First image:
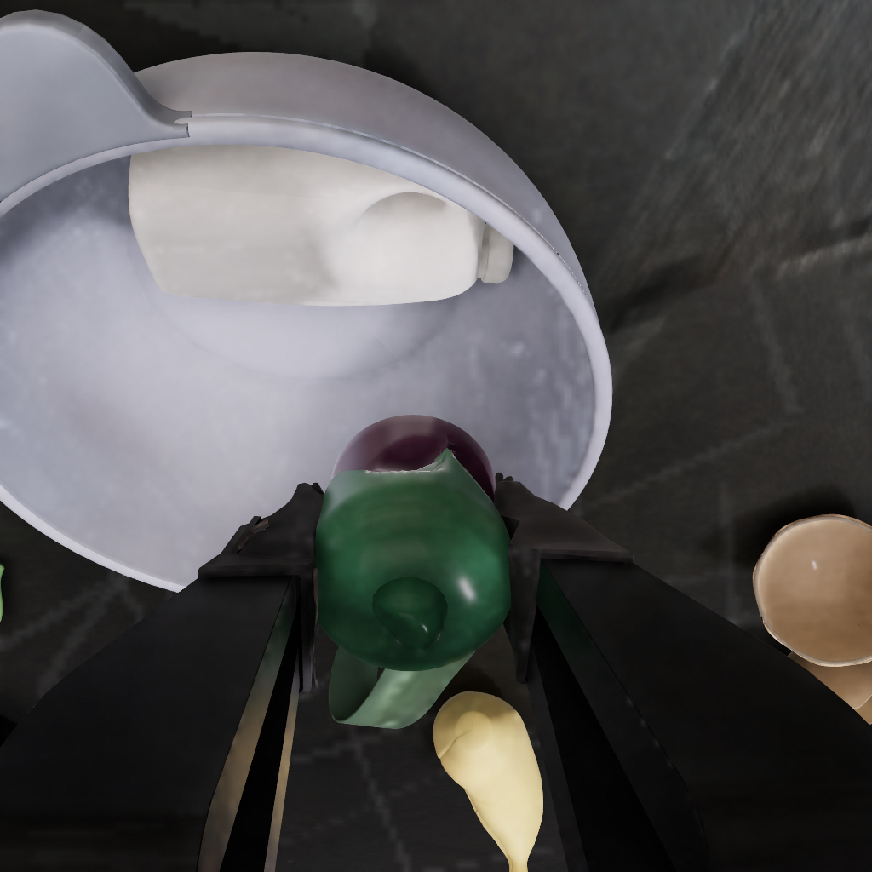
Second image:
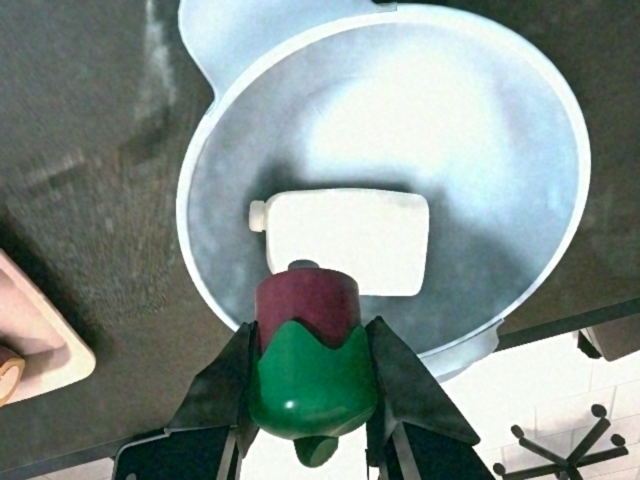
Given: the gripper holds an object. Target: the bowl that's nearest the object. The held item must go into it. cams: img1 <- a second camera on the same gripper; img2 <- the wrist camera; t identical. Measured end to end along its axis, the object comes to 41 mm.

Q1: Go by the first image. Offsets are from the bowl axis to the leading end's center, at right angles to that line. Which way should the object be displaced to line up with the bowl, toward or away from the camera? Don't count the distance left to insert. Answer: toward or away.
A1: away

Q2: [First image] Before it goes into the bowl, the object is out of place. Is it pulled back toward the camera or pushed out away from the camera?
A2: Pulled back

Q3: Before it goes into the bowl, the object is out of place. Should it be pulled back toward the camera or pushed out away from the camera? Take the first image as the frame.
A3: Pushed out

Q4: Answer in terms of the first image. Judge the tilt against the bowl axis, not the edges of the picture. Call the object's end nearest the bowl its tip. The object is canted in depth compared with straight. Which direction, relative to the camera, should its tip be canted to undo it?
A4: Toward the camera

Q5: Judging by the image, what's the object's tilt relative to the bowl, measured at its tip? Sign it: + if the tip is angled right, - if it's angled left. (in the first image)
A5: 3°

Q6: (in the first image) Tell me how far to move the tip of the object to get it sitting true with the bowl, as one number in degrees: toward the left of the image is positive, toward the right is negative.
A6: 3°

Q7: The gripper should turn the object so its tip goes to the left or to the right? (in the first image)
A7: So the tip goes to the left.

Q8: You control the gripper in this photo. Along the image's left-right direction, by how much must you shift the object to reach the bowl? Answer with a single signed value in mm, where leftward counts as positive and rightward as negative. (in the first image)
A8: +24.0 mm

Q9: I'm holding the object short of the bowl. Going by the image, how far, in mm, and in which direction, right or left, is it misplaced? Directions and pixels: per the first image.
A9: 24.0 mm, right
